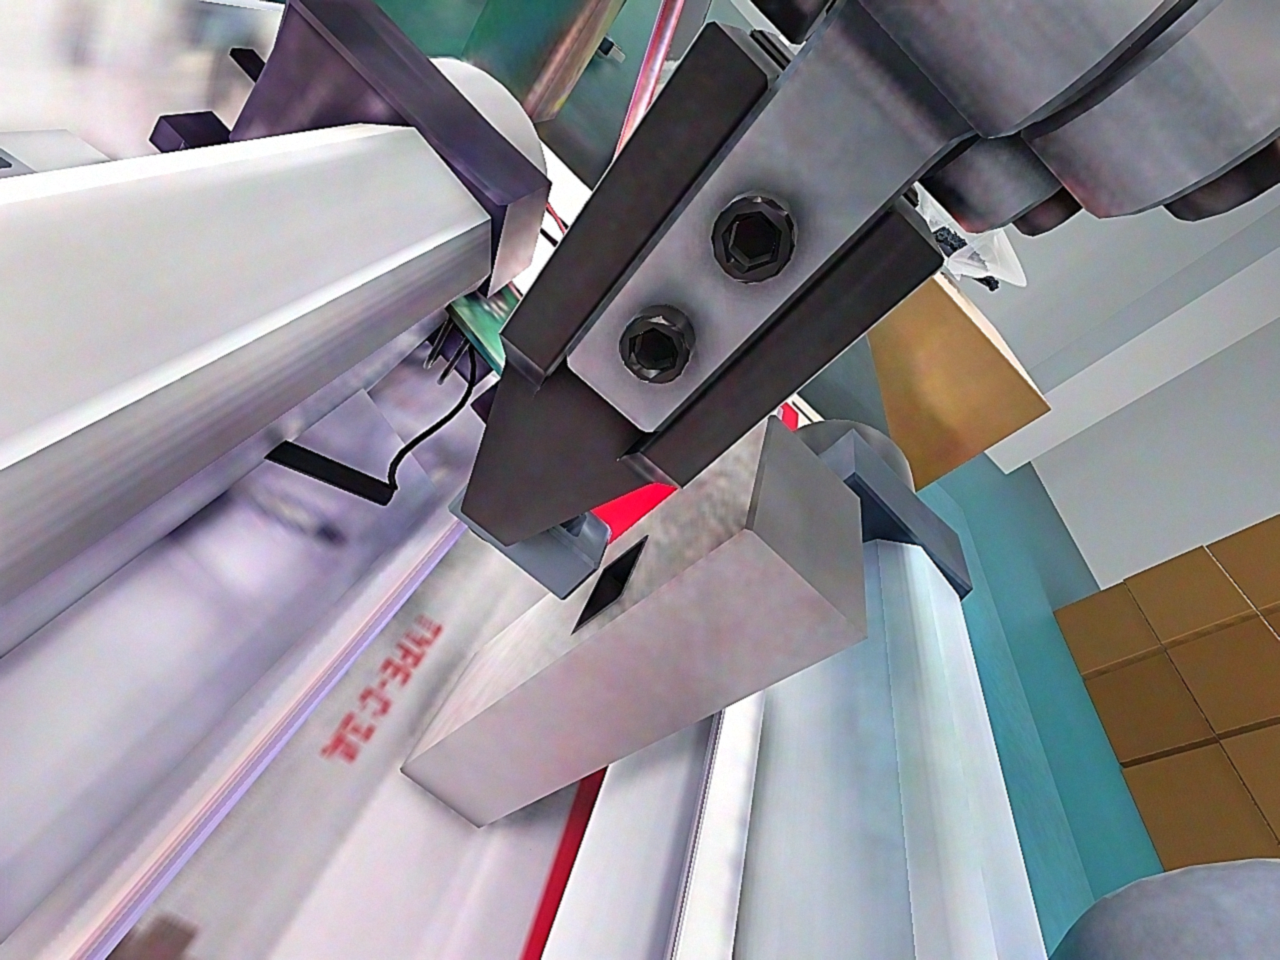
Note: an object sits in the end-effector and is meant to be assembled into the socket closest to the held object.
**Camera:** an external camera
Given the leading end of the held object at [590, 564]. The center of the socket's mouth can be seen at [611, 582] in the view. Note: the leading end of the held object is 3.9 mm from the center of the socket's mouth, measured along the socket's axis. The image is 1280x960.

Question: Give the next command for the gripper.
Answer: Roll the object 9° clockwise, as seen from its back end. Then push it straight in.
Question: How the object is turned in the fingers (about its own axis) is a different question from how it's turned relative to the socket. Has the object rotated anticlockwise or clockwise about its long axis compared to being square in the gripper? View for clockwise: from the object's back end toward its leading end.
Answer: Anticlockwise
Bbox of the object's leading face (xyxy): [564, 528, 614, 602]
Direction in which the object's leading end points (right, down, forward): [0.74, 0.64, 0.19]
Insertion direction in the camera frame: [0.73, 0.66, 0.18]
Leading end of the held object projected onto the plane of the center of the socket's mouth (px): [611, 582]
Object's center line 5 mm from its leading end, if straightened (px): [563, 540]
